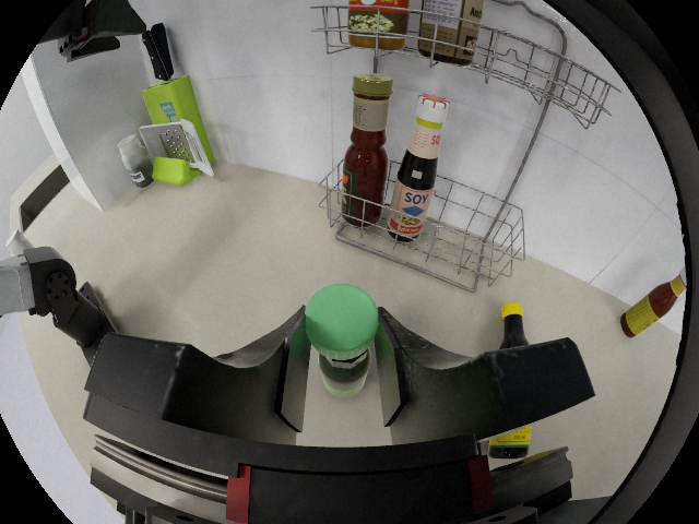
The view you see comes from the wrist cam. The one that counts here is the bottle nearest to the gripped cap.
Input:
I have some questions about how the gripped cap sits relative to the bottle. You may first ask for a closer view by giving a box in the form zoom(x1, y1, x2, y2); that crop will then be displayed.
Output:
zoom(280, 280, 400, 400)
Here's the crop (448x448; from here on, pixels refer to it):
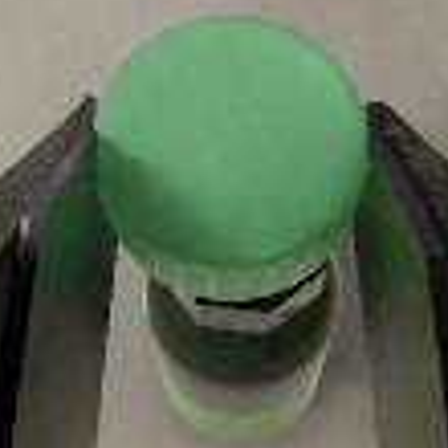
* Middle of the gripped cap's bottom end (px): [229, 179]
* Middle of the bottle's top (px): [244, 226]
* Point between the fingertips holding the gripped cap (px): [231, 96]
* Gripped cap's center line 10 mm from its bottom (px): [230, 153]
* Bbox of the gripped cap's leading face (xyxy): [102, 67, 357, 303]
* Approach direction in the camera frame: [-0.02, 0.60, 0.80]
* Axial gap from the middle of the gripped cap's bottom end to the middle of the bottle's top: 0.025 m
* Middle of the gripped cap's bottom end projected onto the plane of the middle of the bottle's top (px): [230, 237]
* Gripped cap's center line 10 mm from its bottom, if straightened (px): [229, 151]
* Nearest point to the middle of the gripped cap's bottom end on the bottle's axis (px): [245, 167]

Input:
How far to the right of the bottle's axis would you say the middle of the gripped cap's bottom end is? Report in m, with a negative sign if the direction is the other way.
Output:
-0.002

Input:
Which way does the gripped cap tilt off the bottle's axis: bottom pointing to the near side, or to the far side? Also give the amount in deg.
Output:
2 deg to the far side

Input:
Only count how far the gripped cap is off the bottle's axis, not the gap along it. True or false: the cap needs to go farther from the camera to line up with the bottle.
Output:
True

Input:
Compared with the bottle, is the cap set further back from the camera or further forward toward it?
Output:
Further forward
